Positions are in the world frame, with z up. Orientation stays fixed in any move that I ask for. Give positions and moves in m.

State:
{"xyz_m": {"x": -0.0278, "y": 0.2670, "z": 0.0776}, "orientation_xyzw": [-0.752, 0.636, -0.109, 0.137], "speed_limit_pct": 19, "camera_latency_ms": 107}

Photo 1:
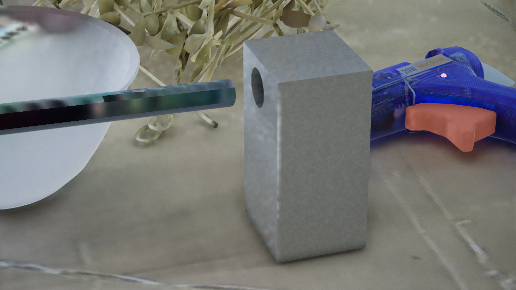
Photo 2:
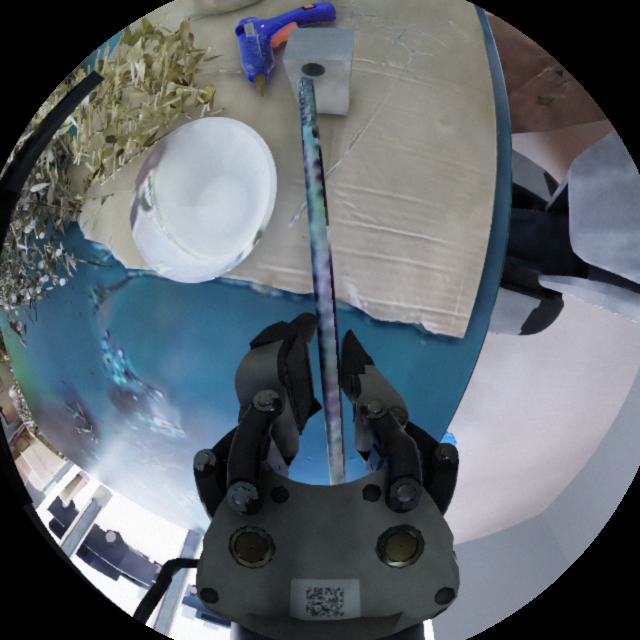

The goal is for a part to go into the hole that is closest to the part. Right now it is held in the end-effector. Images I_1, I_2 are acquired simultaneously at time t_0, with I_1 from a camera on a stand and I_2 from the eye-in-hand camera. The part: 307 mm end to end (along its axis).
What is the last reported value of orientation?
[-0.752, 0.636, -0.109, 0.137]

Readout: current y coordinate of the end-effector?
0.2670
